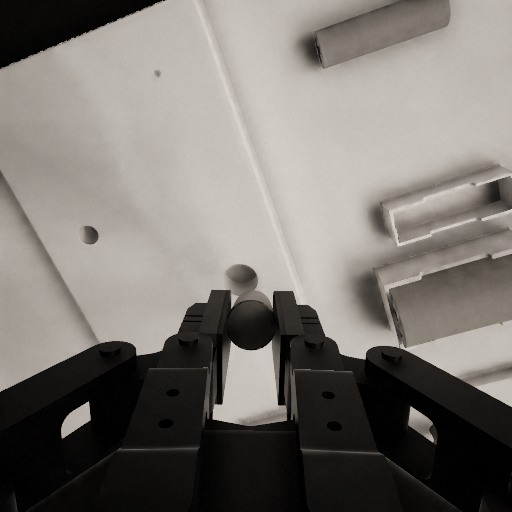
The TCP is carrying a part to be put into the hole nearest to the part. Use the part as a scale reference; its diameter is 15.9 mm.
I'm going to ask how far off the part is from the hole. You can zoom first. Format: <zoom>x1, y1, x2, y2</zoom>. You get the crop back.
<zoom>120, 170, 390, 440</zoom>
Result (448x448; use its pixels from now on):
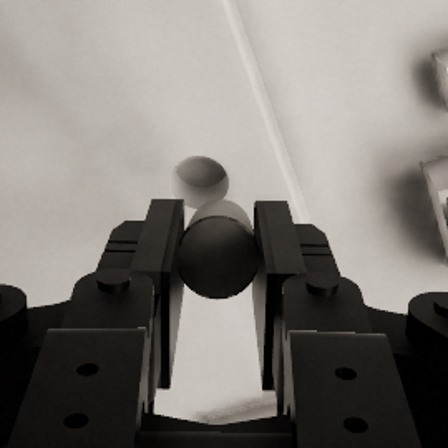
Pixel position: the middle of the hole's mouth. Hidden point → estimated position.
(199, 183)
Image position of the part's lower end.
(220, 230)
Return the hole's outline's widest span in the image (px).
59 px
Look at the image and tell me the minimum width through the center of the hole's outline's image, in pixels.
52 px
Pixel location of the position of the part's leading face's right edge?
(251, 233)
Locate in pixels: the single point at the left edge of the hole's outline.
(169, 180)
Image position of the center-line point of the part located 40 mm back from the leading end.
(218, 251)
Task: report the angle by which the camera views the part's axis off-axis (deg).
6.0 deg
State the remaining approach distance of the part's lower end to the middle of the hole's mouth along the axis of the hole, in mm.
26.0 mm
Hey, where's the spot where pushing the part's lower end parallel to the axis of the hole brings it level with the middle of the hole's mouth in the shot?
(223, 184)
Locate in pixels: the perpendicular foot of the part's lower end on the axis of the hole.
(193, 228)
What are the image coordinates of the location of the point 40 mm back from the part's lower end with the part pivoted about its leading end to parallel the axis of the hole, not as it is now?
(214, 328)
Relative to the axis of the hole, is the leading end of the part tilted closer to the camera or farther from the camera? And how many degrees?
farther, 24.2 deg
